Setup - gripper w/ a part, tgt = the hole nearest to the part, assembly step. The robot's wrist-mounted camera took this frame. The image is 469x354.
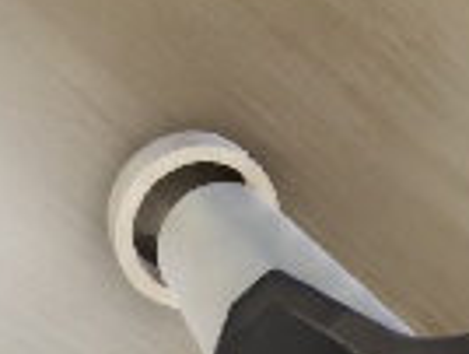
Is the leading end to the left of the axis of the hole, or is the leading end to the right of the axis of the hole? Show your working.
Leading end at (219, 244), hole at (200, 227)
Gap along the axis ≈ 11.5 mm
Pushed straight in, it lands at (207, 227)
Its miss has a component of 7.8 px to the right
Scale that way ≈ 4.07 px/mm
Offset = 7.8 / 4.07 = 1.9 mm
=> right
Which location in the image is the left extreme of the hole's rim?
(132, 235)
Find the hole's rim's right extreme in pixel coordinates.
(265, 220)
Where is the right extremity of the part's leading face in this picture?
(280, 237)
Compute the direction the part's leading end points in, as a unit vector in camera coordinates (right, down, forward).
[-0.31, -0.04, 0.95]
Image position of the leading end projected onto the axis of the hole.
(211, 244)
